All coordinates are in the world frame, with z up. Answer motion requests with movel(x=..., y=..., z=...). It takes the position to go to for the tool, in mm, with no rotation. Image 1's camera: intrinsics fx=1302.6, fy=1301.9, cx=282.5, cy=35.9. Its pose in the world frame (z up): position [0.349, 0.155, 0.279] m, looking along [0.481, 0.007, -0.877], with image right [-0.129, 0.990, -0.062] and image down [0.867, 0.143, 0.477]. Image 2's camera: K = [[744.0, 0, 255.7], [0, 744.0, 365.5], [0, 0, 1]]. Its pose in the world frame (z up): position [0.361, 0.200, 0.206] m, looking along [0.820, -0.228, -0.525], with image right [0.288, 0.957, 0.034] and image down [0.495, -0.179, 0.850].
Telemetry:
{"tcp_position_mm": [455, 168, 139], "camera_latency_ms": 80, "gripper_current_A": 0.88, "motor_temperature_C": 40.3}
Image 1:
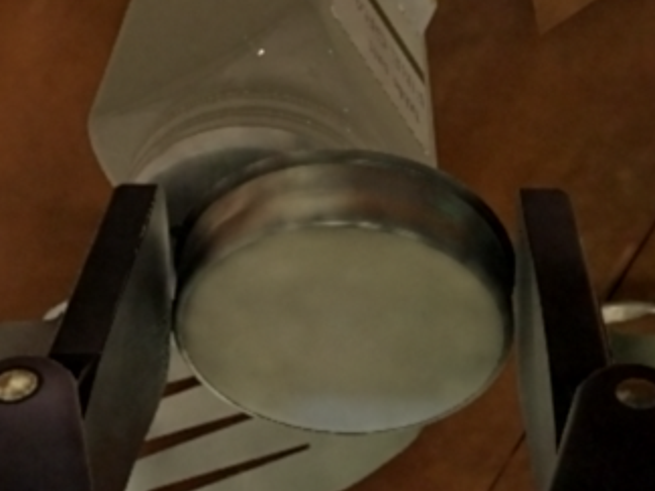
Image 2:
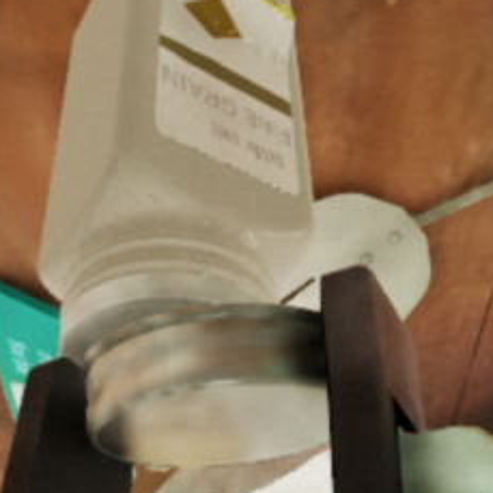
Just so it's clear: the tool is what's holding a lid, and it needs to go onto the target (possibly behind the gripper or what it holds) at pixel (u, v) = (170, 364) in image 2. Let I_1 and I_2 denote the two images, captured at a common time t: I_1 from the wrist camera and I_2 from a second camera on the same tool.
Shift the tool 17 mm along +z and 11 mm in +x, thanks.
movel(x=466, y=168, z=156)

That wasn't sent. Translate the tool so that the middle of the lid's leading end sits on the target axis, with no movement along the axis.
movel(x=462, y=156, z=139)
